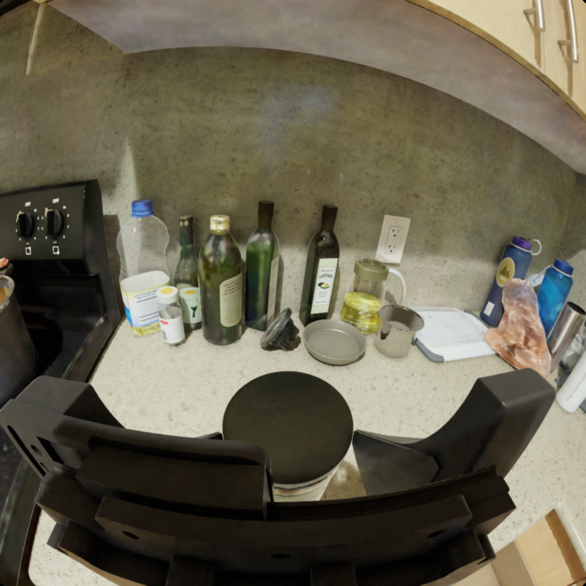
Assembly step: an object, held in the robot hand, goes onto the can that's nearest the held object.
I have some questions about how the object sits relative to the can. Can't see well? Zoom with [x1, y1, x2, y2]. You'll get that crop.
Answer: [200, 330, 440, 570]
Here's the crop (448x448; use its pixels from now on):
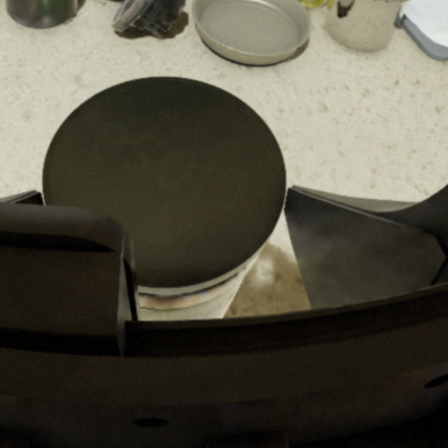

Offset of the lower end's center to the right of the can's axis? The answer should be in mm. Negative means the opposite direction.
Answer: 0.1

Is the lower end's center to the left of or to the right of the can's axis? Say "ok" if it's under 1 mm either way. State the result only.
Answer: ok

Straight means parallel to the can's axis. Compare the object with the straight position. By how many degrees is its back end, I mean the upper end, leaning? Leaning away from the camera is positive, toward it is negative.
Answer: -8°

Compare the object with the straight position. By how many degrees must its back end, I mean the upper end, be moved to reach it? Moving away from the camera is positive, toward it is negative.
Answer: +8°

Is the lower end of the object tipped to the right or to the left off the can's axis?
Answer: Right

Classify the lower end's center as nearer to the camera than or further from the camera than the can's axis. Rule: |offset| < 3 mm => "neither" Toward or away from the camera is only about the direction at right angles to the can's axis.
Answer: neither

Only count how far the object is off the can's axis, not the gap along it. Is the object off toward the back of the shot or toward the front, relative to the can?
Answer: Toward the back
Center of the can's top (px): (161, 199)
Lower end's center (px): (164, 182)
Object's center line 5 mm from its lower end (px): (164, 175)
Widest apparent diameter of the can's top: 219 px
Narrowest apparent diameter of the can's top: 176 px
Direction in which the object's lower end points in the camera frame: [-0.01, 0.81, 0.59]
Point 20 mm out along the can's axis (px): (166, 165)
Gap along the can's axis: 8.1 mm
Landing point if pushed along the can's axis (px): (162, 195)
